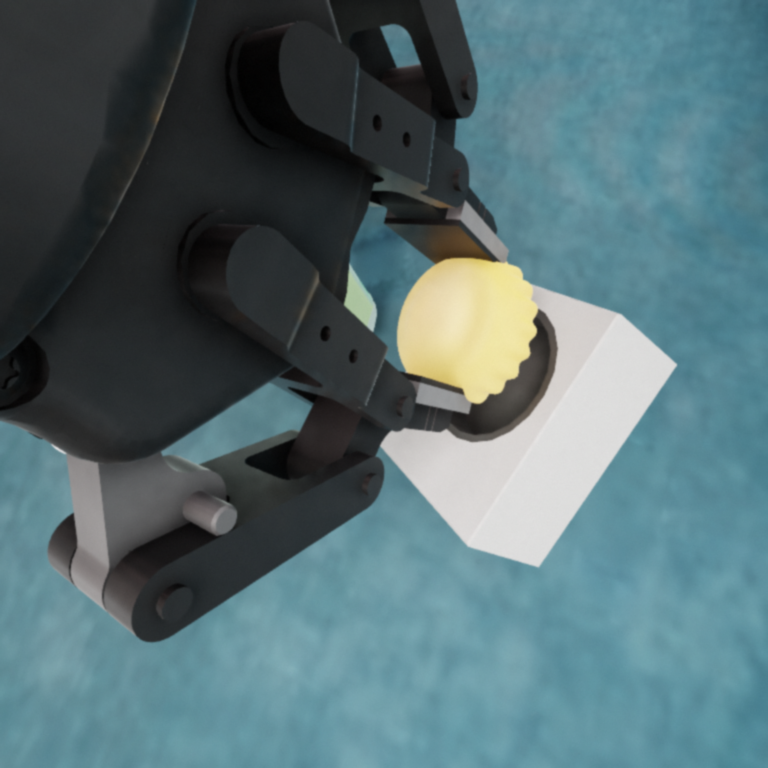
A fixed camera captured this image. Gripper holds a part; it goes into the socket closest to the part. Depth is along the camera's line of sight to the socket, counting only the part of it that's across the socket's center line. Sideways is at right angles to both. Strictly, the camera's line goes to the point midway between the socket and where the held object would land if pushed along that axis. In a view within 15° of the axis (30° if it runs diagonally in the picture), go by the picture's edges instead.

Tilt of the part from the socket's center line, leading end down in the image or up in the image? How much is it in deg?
7 degrees up

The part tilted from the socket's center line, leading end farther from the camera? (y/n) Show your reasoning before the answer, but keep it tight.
If it were straight, the part would be seen about 50° from end-on
It's seen about 42° from end-on
Its tail end leans 50 - 42 = 8° closer to the camera, so its leading end points farther from the camera
So: Yes

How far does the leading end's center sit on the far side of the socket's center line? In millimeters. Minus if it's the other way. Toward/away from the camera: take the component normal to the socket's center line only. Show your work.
Leading end at (477, 334), socket at (490, 370)
Gap along the axis ≈ 20.4 mm
Pushed straight in, it lands at (517, 360)
Its miss has a component of 17.1 px closer to the camera
Scale that way ≈ 2.05 px/mm
Offset = 17.1 / 2.05 = 8.3 mm
So: -8.3
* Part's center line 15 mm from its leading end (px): (445, 321)
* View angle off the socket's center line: 47 degrees
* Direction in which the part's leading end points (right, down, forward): [0.74, 0.20, 0.64]
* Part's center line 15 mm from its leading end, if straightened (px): (445, 313)
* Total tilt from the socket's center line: 11 degrees
